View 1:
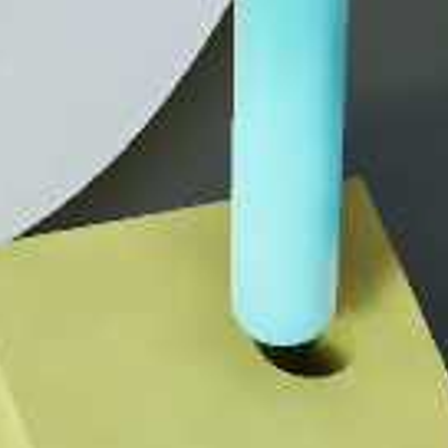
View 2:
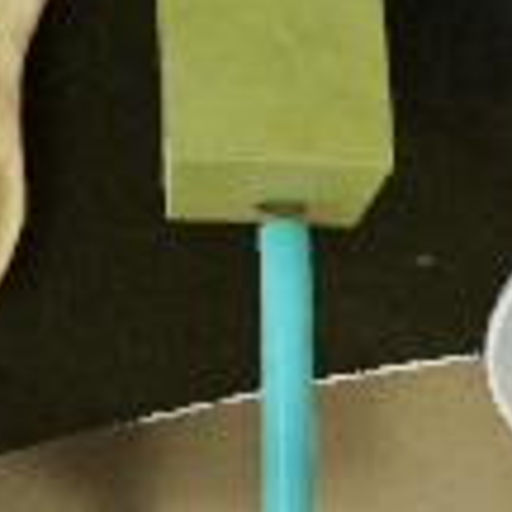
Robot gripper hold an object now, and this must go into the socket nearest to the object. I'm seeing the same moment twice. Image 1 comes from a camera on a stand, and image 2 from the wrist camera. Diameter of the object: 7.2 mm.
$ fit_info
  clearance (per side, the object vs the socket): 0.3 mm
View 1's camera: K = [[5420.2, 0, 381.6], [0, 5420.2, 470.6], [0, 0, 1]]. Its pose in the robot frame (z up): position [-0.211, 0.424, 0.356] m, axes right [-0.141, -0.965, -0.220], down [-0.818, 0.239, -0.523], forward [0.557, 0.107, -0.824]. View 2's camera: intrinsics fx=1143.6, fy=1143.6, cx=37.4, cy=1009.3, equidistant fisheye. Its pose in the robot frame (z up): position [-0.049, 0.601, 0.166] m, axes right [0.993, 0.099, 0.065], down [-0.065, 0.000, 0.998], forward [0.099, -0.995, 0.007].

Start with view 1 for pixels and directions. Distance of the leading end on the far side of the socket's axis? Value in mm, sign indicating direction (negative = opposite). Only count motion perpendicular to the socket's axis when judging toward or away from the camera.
-1.4
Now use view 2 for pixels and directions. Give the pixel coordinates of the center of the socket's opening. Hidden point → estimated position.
(282, 207)
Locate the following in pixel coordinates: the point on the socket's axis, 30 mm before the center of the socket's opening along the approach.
(287, 392)
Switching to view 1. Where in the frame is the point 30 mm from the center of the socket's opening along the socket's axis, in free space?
(379, 58)
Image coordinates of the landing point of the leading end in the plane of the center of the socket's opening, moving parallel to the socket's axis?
(274, 340)
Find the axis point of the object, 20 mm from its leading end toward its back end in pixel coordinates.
(287, 141)
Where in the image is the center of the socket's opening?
(306, 332)
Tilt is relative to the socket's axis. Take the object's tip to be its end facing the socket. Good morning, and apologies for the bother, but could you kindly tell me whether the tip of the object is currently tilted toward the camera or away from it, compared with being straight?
Away
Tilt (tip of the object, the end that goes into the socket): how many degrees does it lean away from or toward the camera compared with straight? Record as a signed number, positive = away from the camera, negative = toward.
6°
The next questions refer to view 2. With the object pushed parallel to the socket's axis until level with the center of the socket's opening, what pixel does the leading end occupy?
(282, 202)
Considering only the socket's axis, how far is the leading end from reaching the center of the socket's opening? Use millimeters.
3.8 mm
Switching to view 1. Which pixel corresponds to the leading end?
(283, 308)
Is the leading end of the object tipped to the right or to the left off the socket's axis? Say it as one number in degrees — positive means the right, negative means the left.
7
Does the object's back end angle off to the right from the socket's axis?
No
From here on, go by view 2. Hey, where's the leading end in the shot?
(283, 225)
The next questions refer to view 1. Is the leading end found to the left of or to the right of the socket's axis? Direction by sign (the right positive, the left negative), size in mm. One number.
-2.0
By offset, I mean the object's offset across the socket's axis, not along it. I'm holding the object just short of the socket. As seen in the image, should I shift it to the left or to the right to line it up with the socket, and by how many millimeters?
To the right, 2.0 mm
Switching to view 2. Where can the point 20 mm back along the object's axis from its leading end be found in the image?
(287, 345)
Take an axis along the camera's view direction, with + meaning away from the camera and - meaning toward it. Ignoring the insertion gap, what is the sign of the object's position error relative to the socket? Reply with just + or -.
-
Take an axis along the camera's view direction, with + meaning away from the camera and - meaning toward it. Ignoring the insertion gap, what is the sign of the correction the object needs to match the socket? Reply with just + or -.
+
